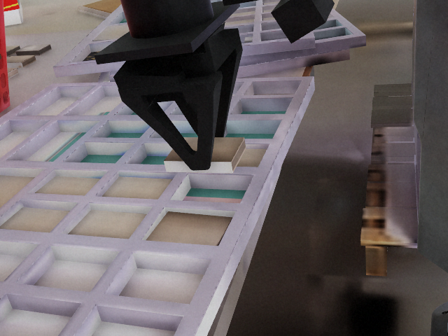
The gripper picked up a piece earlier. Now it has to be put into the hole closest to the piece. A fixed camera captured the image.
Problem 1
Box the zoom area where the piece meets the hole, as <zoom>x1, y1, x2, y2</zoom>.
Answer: <zoom>150, 100, 290, 240</zoom>
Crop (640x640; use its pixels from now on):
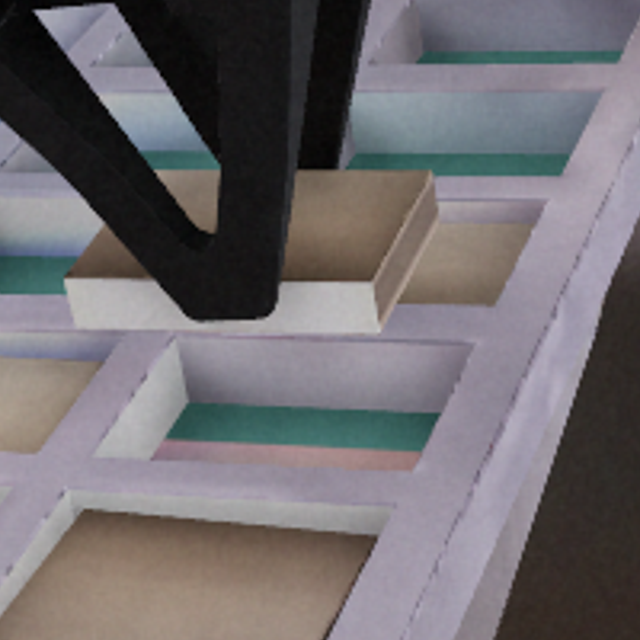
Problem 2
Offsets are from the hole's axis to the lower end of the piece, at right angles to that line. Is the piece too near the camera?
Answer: No
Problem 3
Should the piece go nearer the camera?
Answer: Yes
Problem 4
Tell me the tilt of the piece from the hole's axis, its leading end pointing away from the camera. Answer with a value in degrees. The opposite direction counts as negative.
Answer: 1
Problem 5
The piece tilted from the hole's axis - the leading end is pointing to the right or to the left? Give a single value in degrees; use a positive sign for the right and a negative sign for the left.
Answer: 1
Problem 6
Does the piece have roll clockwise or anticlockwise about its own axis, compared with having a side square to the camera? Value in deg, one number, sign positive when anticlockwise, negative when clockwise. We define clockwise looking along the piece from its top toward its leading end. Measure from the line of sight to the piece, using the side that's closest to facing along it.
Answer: -24
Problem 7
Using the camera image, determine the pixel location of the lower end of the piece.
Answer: (260, 275)
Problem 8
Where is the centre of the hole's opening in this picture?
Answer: (285, 399)
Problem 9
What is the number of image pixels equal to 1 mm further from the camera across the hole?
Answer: 3.0
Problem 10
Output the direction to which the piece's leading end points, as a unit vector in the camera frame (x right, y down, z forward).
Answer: [0.15, 0.86, 0.48]
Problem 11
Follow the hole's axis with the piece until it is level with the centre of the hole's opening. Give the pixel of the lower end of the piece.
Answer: (281, 394)
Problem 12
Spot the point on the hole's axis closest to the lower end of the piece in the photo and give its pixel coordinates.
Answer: (265, 279)
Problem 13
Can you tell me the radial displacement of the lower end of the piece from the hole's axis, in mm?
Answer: 2.1
